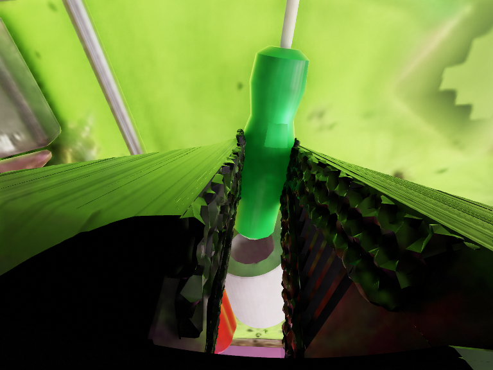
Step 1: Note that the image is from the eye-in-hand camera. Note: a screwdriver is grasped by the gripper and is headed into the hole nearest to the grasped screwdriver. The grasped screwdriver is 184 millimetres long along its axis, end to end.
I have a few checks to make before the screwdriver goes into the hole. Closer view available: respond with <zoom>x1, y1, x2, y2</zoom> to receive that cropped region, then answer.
<zoom>120, 80, 370, 330</zoom>
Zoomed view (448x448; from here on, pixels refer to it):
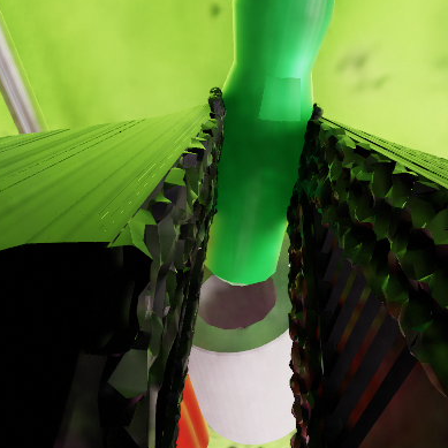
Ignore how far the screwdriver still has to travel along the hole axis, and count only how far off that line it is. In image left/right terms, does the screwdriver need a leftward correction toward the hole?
Yes
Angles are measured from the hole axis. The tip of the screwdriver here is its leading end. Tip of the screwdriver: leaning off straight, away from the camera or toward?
Away
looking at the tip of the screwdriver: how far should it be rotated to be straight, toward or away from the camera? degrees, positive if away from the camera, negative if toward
-4°
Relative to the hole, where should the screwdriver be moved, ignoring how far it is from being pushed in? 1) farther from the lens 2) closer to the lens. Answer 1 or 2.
2
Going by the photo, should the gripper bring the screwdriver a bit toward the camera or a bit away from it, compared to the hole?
A bit toward the camera, 6.1 mm.
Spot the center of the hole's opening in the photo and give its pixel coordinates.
[235, 295]
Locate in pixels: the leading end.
[237, 269]
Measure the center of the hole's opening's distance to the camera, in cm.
10.5 cm
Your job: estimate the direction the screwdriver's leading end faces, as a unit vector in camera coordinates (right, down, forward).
[-0.11, 0.83, 0.54]
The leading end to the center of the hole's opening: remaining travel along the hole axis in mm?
2.5 mm
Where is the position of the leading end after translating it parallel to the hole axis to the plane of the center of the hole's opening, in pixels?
[239, 276]
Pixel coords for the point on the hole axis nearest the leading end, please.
[234, 288]
